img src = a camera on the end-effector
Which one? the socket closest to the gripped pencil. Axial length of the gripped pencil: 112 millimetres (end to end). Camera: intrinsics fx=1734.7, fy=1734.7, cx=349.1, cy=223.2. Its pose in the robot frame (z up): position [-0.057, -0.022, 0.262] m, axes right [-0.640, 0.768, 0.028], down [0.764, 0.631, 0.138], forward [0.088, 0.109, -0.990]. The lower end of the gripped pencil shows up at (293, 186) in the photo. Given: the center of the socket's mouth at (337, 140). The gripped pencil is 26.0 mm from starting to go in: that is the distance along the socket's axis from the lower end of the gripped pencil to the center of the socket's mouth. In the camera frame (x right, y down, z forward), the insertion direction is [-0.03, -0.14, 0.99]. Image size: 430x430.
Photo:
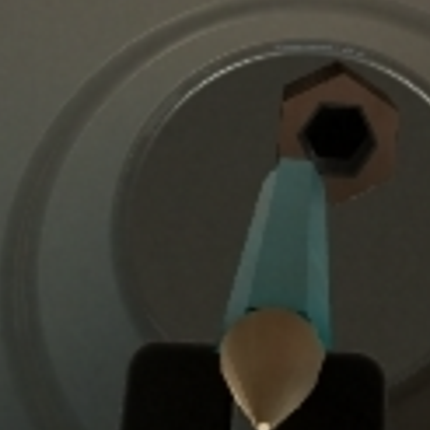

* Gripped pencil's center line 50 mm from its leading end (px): (290, 266)
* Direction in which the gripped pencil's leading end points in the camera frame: [-0.03, -0.16, 0.99]
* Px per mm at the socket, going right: 7.7
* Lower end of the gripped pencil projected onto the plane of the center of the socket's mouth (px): (294, 163)
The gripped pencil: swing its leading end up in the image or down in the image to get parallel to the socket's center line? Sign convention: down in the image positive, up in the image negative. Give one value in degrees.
1
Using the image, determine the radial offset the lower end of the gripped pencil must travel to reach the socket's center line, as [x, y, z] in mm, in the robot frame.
[-5.9, 2.4, 0.0]
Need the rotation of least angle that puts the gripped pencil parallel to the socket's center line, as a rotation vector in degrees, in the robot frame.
[1, -1, 0]
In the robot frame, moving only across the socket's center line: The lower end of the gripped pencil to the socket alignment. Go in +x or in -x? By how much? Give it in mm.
-x, 5.9 mm
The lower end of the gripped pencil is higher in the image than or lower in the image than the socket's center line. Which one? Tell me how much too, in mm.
Lower, 3.0 mm
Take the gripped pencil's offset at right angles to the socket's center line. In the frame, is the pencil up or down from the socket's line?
It's down from the line in the frame.
